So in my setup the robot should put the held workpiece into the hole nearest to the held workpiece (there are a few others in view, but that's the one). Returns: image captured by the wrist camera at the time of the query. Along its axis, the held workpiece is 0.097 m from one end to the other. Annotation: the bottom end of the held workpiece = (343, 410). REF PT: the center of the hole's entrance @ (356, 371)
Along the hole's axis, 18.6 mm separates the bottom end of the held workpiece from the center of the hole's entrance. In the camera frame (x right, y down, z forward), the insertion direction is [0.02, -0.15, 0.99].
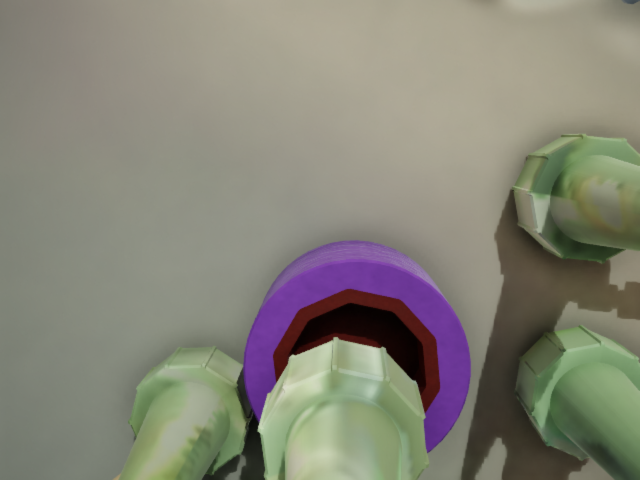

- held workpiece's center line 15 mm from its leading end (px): (343, 447)
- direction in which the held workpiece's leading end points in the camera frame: [0.04, -0.20, 0.98]
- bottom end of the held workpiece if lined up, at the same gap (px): (359, 403)
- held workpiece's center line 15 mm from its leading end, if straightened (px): (344, 443)
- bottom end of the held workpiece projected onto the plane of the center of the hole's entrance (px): (342, 377)
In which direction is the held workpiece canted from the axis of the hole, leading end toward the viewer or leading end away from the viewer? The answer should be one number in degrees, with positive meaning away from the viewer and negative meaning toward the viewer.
-2.7
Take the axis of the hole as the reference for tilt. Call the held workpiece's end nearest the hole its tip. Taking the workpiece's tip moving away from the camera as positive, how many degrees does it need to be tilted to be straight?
2.7°
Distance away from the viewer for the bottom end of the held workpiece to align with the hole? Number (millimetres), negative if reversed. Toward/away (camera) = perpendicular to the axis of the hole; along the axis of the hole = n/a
-1.3
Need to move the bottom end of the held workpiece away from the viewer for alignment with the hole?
no
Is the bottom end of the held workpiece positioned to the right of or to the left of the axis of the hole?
left
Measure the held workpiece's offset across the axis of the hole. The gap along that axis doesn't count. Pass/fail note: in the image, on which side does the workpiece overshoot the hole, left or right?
Left
